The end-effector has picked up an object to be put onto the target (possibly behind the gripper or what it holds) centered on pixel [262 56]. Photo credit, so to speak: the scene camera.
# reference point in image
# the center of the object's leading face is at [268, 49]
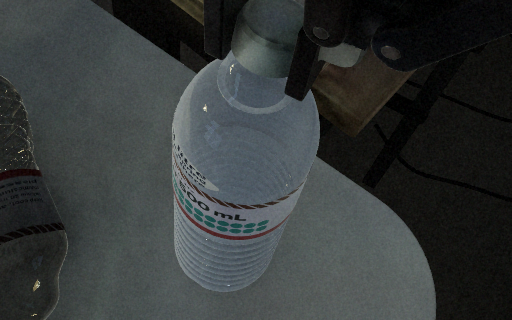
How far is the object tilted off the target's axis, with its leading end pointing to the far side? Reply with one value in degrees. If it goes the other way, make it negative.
-7

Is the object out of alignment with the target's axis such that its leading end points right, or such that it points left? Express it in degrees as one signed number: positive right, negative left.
-5

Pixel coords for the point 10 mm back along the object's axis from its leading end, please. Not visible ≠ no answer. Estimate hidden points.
[275, 27]

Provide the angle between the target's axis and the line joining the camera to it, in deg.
40

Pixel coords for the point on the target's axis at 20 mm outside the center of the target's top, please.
[270, 16]

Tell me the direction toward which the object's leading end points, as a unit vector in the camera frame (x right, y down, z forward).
[-0.22, 0.57, 0.79]

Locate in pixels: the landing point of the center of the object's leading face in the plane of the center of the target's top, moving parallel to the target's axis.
[267, 55]

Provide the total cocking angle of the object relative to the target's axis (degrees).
9
